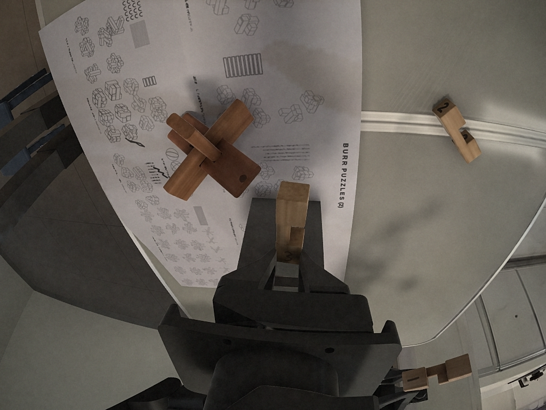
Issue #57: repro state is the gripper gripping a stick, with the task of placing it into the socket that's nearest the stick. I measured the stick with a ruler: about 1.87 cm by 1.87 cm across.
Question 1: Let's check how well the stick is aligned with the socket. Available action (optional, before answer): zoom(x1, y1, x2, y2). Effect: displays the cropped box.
zoom(220, 180, 350, 310)
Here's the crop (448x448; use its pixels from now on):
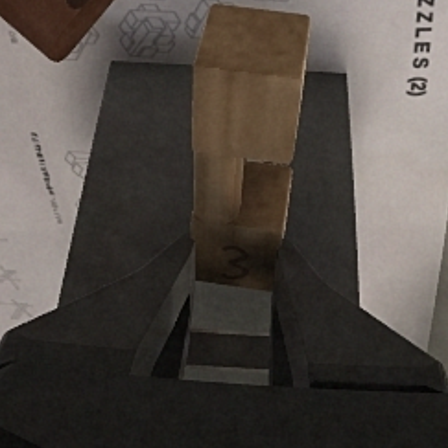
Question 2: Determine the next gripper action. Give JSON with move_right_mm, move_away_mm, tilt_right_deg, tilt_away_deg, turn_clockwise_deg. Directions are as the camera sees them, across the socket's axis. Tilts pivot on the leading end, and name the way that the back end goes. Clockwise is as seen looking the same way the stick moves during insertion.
{"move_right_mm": -0.4, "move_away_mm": 0.4, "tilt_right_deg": 0, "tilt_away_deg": 0, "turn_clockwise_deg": -6}
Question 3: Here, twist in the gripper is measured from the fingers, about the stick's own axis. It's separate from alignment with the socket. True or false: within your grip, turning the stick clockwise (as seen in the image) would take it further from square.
True
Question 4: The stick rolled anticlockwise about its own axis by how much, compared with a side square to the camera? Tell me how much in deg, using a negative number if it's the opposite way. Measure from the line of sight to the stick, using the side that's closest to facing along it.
-5
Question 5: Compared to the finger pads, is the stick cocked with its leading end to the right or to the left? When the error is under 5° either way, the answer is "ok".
ok
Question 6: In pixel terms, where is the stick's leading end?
x=238, y=254
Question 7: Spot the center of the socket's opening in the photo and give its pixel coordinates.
x=234, y=292
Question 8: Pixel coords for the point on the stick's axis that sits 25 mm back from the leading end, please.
x=244, y=179
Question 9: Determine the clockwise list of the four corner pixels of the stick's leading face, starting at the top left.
x=204, y=217, x=285, y=228, x=274, y=294, x=189, y=282
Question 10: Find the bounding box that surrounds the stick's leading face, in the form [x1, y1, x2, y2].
[189, 217, 285, 294]
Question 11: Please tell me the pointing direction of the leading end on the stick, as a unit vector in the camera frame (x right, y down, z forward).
[0.00, 0.74, 0.67]
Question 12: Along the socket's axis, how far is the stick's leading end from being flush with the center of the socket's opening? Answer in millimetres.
15 mm
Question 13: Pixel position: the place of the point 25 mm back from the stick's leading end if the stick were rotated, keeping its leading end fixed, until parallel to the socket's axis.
x=243, y=179
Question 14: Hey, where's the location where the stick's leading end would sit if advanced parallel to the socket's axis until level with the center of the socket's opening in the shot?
x=235, y=293
